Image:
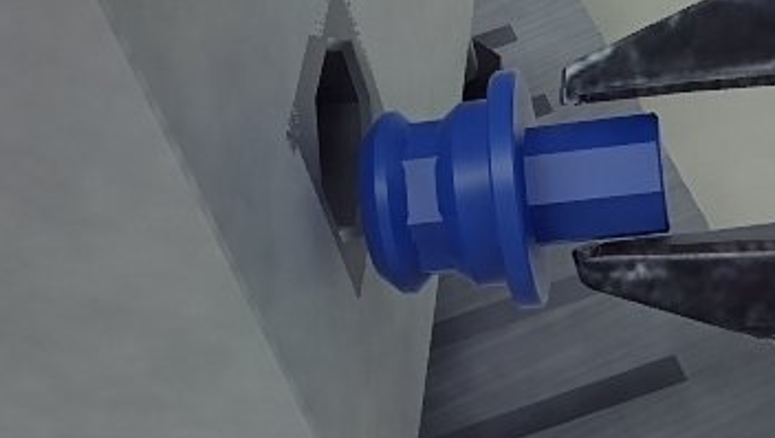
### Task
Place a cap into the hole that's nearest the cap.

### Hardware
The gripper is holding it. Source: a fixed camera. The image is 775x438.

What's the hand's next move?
Tilt the cap's back end 3° down in the image and 2° toward the camera, pivoting on its leading end. Shift the cap 0.69 cm up in the image and 0.70 cm away from the camera. Then guide it straight in.
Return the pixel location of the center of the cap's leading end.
(377, 205)
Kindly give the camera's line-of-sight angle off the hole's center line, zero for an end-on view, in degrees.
74°
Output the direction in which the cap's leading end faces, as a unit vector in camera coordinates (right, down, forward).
[-0.97, 0.10, 0.20]
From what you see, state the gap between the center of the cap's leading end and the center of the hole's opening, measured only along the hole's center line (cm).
0.49 cm
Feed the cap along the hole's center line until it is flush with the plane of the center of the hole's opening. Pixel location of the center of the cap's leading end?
(329, 207)
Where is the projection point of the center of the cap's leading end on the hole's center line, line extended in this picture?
(390, 135)
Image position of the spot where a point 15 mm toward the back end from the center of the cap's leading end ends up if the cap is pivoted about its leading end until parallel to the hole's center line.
(527, 197)
